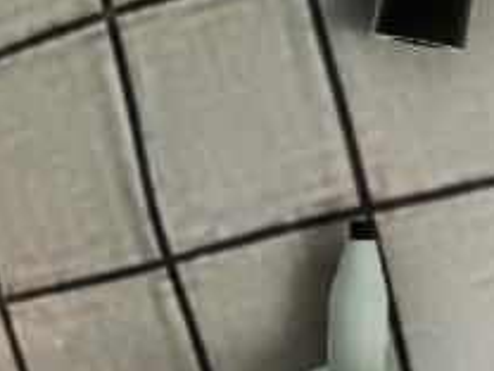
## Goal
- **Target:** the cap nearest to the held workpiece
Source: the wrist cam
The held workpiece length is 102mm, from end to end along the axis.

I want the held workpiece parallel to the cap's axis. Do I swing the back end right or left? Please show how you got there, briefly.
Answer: Leading end at [361, 220]
20 mm back along its center line: [357, 335]
If it were straight, that would be at [342, 331]
The difference has a component of 15.7 px right
At about 5.72 px/mm, that's 15.7 / 5.72 = 2.7 mm
Its back end leans asin(2.7 / 20) = 8° that way, so its leading end points left
So: left
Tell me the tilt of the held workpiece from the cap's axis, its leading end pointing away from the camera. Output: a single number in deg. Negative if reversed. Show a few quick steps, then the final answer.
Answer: If it were straight, the held workpiece would be seen about 99° from end-on
It's seen about 95° from end-on
Its back end leans 99 - 95 = 4° toward the camera, so its leading end points away from the camera
So: +4
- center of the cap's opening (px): [418, 43]
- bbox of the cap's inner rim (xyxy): [388, 37, 449, 49]
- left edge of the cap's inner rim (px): [387, 37]
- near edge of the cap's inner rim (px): [419, 41]
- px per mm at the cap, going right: 6.1
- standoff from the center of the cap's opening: 31.0 mm
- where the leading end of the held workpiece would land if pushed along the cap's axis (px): [393, 39]
